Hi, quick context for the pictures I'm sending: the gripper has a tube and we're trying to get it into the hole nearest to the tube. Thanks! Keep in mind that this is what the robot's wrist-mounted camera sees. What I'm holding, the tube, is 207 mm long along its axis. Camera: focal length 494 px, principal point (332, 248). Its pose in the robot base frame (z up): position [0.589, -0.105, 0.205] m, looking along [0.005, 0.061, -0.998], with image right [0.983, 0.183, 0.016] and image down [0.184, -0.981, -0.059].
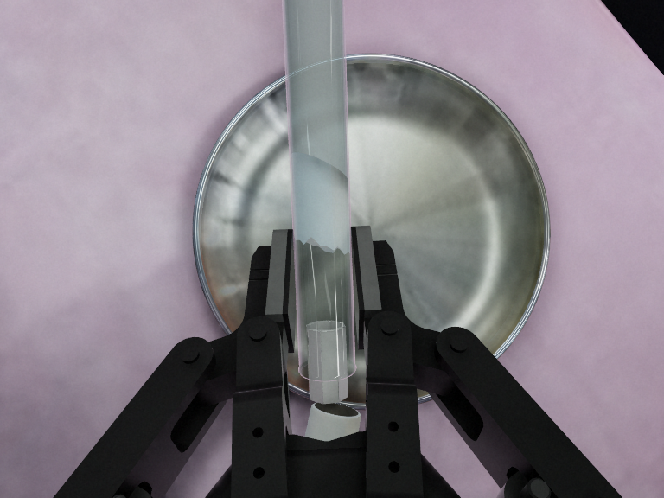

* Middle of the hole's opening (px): (336, 409)
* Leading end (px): (328, 395)
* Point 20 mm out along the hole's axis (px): (346, 353)
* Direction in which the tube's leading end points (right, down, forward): [0.04, 0.99, 0.14]
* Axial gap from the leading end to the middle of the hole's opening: 3.8 mm
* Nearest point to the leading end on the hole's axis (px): (338, 398)
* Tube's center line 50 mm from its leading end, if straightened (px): (353, 260)
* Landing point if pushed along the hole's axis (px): (326, 405)
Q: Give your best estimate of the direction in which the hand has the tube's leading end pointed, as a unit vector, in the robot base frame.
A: [0.22, -0.96, -0.20]
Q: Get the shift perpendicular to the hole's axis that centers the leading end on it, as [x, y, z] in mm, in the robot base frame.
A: [3.6, 0.0, 2.3]
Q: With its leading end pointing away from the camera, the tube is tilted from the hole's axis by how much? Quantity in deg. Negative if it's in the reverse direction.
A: 12.2
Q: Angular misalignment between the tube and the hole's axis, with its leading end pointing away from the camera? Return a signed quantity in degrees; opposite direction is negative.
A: 12.2
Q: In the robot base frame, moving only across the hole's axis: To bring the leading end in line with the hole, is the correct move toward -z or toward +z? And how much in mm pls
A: +z, 2.3 mm
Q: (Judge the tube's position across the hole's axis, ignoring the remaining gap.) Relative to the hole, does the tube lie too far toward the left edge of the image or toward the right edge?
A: It lies too far toward the left edge.
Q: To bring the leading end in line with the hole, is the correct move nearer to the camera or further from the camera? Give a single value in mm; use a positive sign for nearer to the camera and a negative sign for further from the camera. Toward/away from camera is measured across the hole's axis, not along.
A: 2.1
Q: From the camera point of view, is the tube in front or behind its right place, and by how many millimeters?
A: Behind, 2.1 mm
